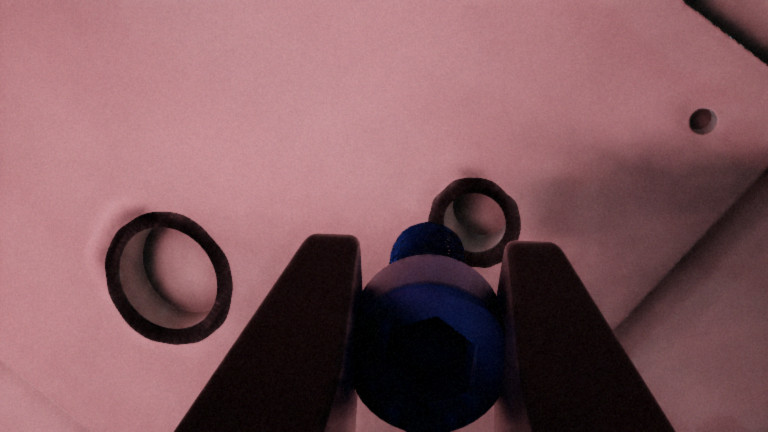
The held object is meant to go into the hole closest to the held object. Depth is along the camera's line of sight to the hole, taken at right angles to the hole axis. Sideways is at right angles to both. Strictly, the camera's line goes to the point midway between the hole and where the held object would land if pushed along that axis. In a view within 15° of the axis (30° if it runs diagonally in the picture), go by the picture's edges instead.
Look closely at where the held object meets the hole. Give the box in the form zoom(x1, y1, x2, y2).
zoom(250, 72, 610, 432)
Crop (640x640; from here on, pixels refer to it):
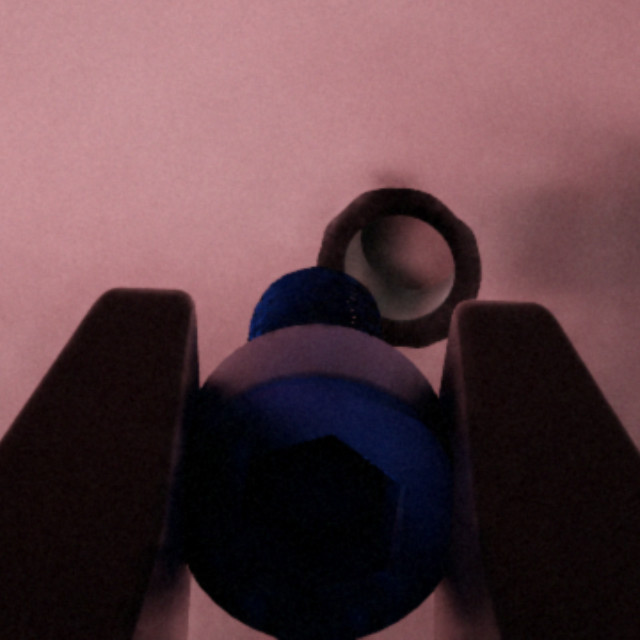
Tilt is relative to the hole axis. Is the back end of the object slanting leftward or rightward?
It slants rightward.
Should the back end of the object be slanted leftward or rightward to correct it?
It should be slanted leftward.
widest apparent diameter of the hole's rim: 112 px
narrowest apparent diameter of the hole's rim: 106 px
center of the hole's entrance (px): [398, 269]
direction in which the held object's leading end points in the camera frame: [0.05, -0.24, 0.97]
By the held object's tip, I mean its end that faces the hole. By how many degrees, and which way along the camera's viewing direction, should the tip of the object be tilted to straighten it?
5° toward the camera
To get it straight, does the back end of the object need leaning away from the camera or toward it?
Away from the camera
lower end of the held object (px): [316, 327]
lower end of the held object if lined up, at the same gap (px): [349, 378]
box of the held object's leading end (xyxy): [250, 264, 382, 390]
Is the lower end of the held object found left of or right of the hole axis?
left
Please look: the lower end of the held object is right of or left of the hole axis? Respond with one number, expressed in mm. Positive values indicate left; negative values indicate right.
3.2
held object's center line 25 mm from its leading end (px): [316, 488]
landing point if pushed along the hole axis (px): [373, 229]
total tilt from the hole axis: 10 deg
